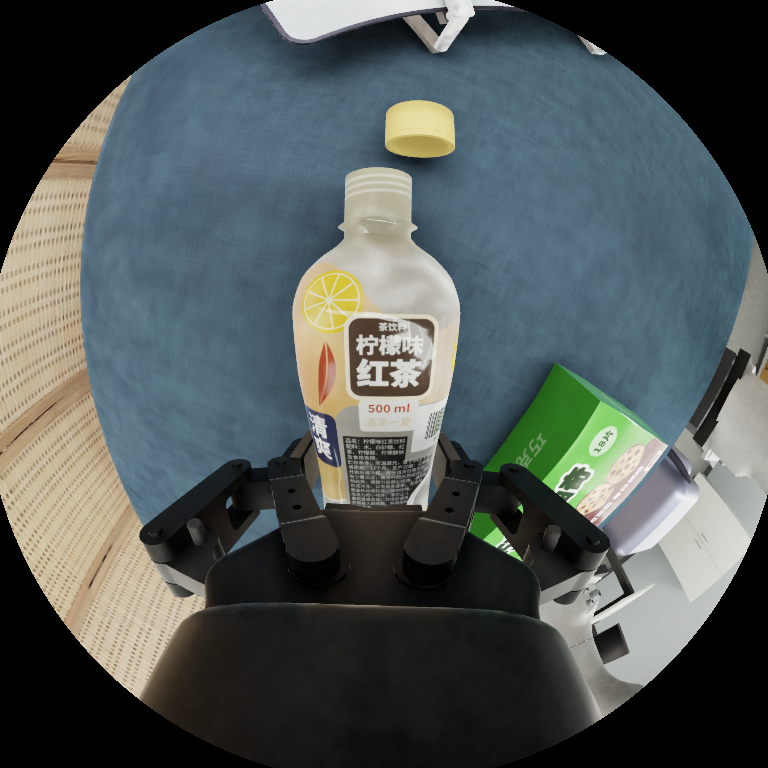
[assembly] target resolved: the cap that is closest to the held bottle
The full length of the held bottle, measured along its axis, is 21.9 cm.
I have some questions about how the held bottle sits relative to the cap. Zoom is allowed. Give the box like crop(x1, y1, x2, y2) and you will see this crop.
crop(180, 0, 580, 400)
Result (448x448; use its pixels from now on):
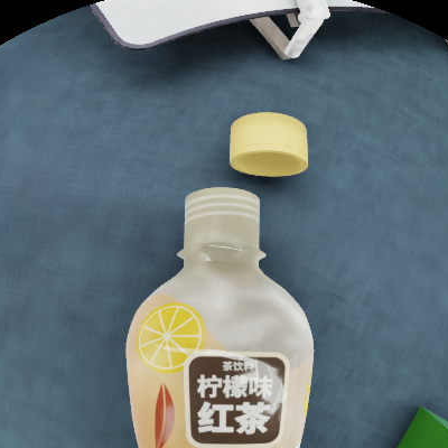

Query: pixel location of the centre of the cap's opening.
(268, 164)

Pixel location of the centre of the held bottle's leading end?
(222, 200)

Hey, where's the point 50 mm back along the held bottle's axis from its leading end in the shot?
(220, 335)

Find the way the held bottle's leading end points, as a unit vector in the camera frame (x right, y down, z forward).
[0.02, -0.93, -0.37]

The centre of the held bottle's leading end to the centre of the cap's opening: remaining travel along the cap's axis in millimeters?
20.8 mm

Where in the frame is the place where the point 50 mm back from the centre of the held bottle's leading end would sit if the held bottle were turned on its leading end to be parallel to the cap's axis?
(221, 333)

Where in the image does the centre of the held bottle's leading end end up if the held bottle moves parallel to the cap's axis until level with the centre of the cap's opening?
(223, 150)

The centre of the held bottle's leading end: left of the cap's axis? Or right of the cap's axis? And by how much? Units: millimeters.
left, 16.9 mm

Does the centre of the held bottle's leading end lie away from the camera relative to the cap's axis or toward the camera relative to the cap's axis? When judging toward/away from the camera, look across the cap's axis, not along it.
toward

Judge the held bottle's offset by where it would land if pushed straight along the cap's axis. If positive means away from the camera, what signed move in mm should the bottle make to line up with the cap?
+13.8 mm

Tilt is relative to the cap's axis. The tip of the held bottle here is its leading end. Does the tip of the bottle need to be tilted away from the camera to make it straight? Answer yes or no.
no
